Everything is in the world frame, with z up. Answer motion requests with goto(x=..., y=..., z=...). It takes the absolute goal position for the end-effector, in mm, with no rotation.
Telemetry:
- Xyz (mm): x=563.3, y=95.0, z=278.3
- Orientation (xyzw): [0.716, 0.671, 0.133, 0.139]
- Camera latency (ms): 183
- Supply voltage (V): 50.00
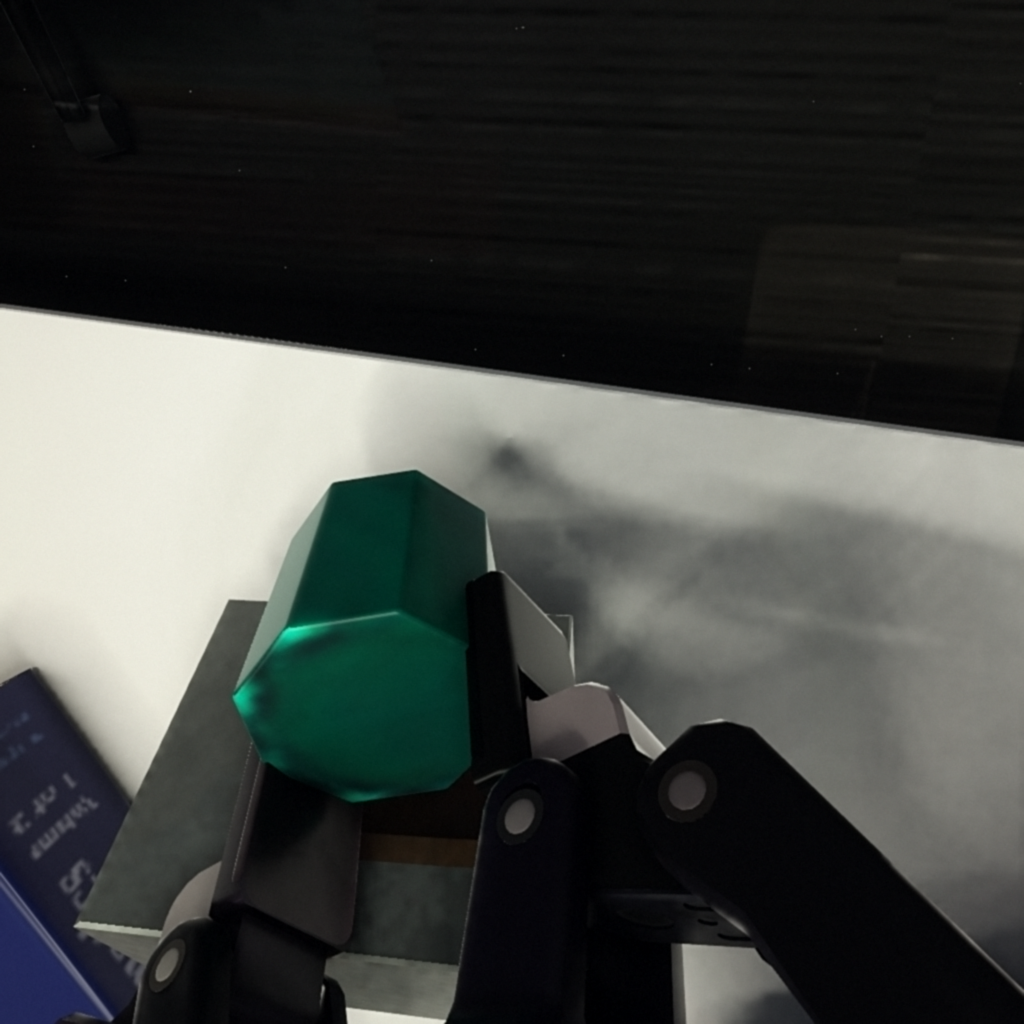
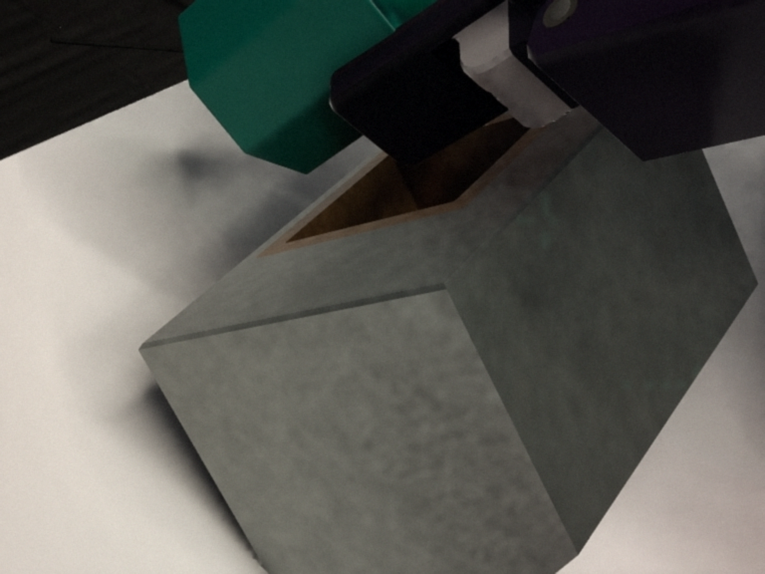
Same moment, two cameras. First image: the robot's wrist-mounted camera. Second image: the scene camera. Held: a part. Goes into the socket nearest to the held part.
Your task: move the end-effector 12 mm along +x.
goto(x=575.3, y=95.0, z=278.3)
